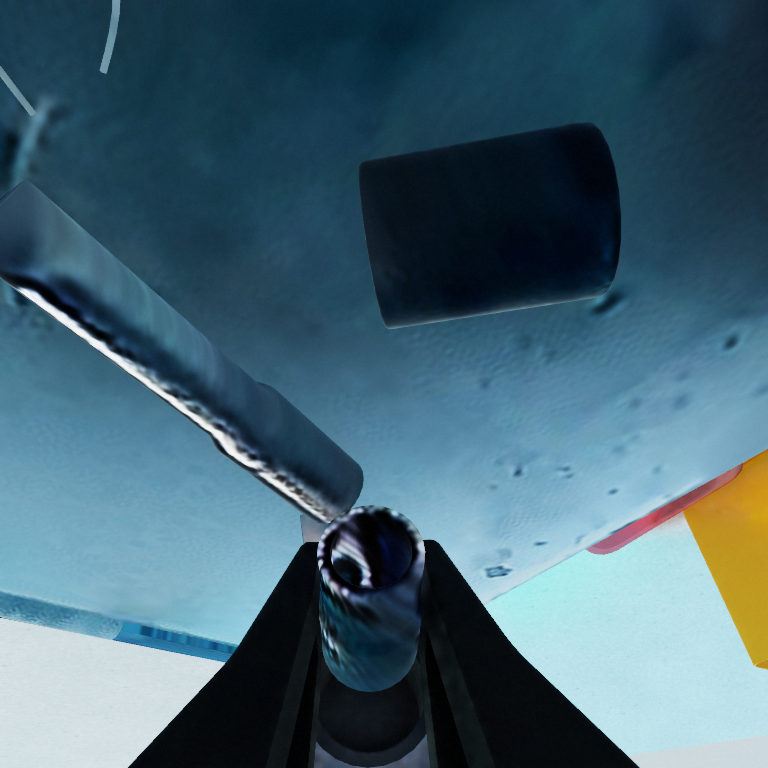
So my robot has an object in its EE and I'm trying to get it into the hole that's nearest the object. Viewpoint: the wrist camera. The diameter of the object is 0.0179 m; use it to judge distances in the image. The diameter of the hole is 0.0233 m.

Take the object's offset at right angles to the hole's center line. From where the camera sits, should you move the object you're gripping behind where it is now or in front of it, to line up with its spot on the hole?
In front
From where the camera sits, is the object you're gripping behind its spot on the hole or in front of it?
Behind
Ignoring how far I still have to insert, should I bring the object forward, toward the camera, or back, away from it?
I should bring it forward.
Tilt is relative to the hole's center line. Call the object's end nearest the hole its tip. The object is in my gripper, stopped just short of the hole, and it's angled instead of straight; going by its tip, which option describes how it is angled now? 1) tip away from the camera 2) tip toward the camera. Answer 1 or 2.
2
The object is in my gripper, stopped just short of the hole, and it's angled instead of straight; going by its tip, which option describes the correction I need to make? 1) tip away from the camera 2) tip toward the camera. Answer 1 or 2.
1
